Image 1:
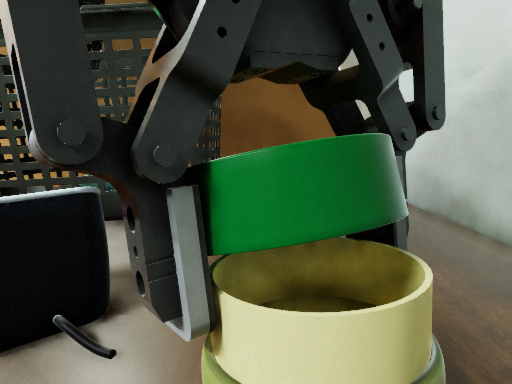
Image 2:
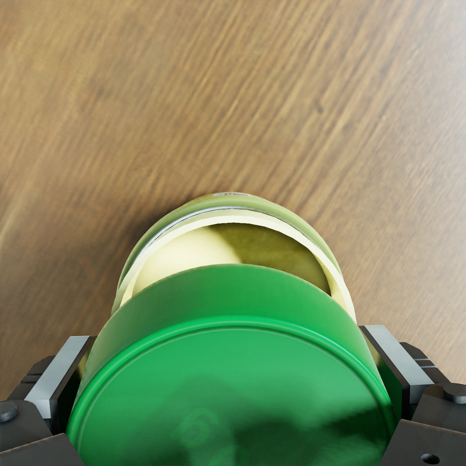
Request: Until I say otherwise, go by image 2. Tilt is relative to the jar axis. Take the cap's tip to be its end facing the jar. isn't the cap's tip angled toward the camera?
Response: yes
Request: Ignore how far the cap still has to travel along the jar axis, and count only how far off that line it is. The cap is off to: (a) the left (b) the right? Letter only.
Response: a
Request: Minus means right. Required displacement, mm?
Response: -1.3 mm
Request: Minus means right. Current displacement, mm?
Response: 1.3 mm
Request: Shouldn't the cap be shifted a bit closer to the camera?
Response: Yes
